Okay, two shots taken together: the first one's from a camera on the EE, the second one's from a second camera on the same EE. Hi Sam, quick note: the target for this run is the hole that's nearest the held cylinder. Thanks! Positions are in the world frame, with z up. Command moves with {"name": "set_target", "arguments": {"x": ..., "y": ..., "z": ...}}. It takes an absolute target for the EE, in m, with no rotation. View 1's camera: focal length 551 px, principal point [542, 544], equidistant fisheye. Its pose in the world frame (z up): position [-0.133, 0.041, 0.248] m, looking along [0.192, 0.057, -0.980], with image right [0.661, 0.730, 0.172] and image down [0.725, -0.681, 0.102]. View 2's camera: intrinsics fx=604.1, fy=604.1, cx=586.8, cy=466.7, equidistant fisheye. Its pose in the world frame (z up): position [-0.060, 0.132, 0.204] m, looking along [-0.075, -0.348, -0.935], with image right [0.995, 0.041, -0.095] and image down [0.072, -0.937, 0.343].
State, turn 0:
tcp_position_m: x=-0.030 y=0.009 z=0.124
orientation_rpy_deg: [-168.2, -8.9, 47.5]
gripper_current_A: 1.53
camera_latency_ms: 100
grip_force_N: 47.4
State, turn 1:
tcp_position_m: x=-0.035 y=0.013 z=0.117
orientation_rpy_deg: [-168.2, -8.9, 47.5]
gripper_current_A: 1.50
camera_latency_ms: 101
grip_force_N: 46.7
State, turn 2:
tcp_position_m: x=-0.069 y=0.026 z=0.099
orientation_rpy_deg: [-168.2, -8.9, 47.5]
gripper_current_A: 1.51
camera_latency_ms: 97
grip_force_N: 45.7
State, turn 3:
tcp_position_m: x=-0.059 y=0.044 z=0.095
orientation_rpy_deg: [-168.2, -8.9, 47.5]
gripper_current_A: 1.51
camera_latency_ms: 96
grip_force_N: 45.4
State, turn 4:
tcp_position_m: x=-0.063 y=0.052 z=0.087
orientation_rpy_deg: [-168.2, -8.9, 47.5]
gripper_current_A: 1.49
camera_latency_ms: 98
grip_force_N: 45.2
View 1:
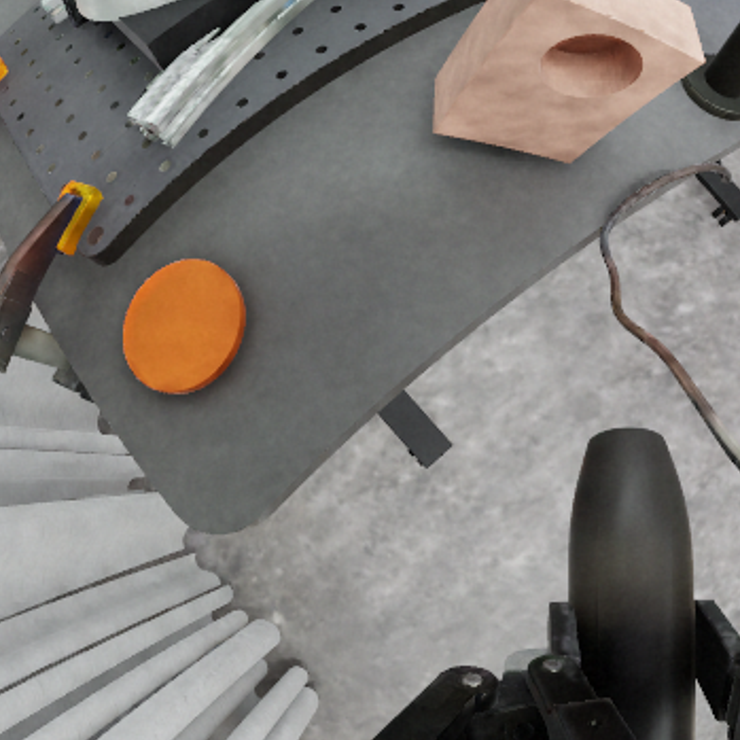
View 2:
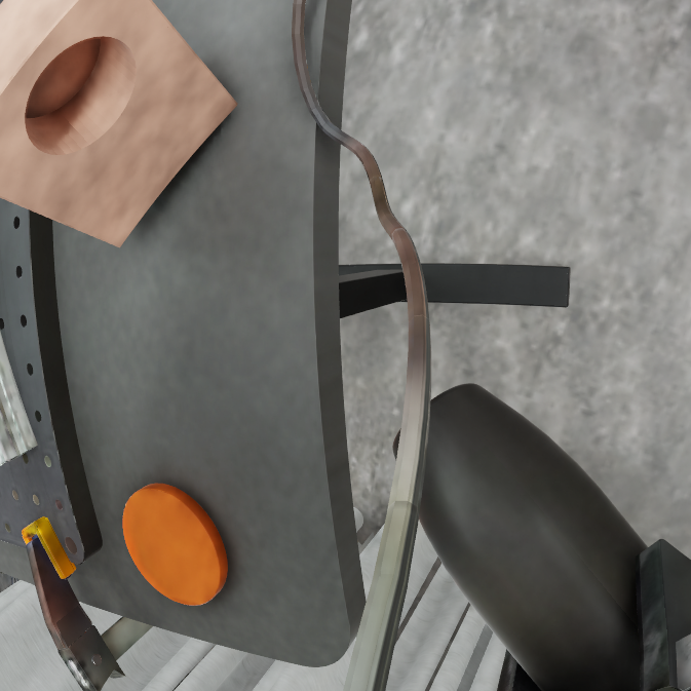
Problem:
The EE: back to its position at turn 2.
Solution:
{"name": "set_target", "arguments": {"x": -0.069, "y": 0.026, "z": 0.099}}

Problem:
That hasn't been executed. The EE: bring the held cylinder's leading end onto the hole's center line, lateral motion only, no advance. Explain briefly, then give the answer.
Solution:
Now at x=-0.063 y=0.052 z=0.087
Move by x=-0.001 y=-0.001 z=0.002
x: -0.063 - 0.001 = -0.064
y: 0.052 - 0.001 = 0.051
z: 0.087 + 0.002 = 0.089
So: {"name": "set_target", "arguments": {"x": -0.064, "y": 0.051, "z": 0.089}}

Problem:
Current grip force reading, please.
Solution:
45.2 N
